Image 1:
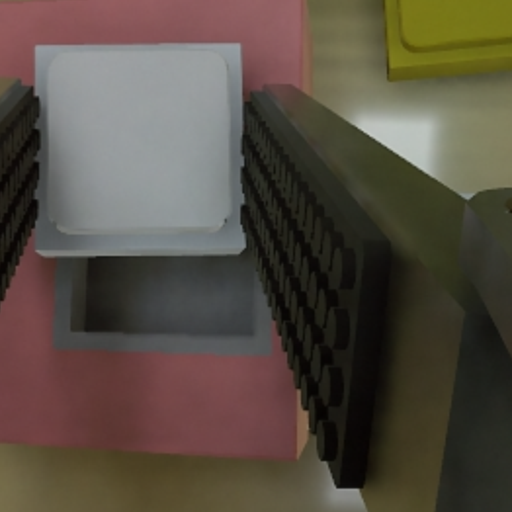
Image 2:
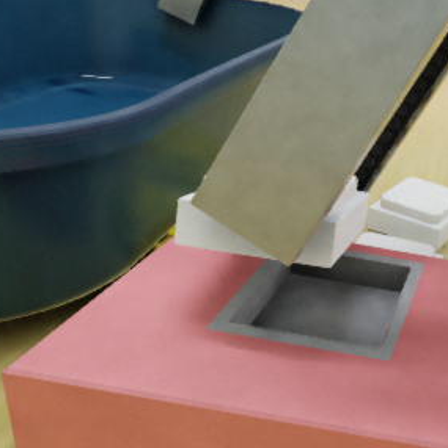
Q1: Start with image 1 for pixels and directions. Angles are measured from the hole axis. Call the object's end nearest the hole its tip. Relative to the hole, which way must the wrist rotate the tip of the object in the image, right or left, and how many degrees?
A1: Right, 13.4 degrees
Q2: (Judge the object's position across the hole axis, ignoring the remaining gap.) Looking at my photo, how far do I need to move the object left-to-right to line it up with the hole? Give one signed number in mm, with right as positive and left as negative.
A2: +0.6 mm
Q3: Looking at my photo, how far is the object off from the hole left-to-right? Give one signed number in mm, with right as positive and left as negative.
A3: -0.6 mm
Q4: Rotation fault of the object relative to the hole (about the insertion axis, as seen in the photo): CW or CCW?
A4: CCW
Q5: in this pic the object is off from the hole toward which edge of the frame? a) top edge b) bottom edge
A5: a
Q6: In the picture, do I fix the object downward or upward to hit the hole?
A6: Fix it downward in the picture.
